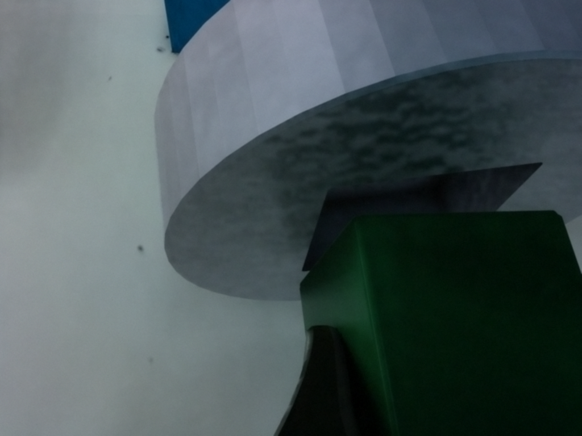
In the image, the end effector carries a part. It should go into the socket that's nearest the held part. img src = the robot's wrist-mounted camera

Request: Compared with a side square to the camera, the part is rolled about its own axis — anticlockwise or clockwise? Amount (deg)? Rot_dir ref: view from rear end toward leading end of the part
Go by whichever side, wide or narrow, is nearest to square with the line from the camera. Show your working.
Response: Across its leading end, its midline runs from (320, 253) to (498, 246)
Square to the camera, that would run from (319, 268) to (514, 230)
So it's rolled about 28° clockwise
=> clockwise, 28°
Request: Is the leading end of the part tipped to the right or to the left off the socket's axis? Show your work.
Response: Leading end at (413, 250)
30 mm back along its center line: (439, 371)
If it were straight, that would be at (450, 369)
The difference has a component of 10.9 px to the left
At about 4.42 px/mm, that's 10.9 / 4.42 = 2.5 mm
Its rear end leans asin(2.5 / 30) = 5° that way, so its leading end points to the right
=> right
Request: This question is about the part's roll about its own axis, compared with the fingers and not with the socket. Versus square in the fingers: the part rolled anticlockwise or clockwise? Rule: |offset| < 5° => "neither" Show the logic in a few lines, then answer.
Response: Across its leading end, its midline runs from (320, 253) to (498, 246)
Square in the fingers, that would run from (317, 258) to (505, 241)
So it's rolled about 9° clockwise
=> clockwise
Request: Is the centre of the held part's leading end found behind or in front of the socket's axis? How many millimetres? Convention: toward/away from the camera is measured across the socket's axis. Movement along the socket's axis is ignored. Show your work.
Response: Leading end at (413, 250), socket at (406, 224)
Gap along the axis ≈ 9.1 mm
Pushed straight in, it lands at (403, 218)
Its miss has a component of 6.7 px toward the viewer
Scale that way ≈ 1.36 px/mm
Offset = 6.7 / 1.36 = 4.9 mm
=> in front, 4.9 mm
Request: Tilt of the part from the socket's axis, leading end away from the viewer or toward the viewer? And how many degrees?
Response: toward, 1°
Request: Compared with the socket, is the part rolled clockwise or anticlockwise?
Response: clockwise
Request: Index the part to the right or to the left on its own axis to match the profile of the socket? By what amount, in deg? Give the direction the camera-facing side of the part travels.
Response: left, 6°
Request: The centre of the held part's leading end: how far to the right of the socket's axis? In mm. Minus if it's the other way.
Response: -0.2
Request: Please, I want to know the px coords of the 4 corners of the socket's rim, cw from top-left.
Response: (328, 188), (545, 161), (458, 248), (301, 272)
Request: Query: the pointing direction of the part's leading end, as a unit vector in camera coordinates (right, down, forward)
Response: [-0.11, -0.92, 0.38]
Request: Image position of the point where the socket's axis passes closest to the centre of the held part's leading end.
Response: (415, 255)
